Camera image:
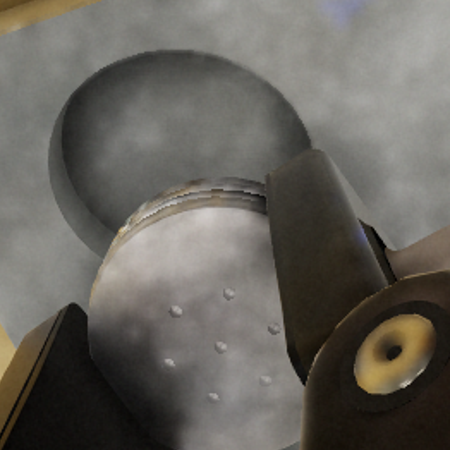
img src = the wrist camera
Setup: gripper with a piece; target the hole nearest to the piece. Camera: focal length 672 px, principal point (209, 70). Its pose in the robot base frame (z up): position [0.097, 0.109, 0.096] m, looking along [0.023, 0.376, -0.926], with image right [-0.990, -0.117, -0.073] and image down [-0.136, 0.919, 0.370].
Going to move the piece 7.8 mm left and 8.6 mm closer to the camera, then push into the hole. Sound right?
No. Swing the piece's rear end 13° farther from the camera, pivoting on its leading end. Then make that move, and slide it straight in.
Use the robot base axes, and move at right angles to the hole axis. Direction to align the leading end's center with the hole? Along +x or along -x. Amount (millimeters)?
+x, 7.7 mm
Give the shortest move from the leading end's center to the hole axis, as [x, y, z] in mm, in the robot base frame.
[7.7, -8.6, 0.0]
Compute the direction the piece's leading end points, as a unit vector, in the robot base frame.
[-0.01, 0.23, -0.97]
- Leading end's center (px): (224, 298)
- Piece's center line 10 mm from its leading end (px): (221, 343)
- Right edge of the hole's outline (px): (314, 195)
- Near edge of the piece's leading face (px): (243, 177)
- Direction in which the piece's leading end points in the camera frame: [0.06, -0.15, 0.99]
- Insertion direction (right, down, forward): [0.07, -0.37, 0.93]
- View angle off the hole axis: 31°
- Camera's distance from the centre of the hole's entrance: 9.1 cm
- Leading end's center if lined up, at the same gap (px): (168, 230)
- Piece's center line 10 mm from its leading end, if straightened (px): (219, 362)
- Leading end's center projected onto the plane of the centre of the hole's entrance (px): (229, 237)
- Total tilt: 13°
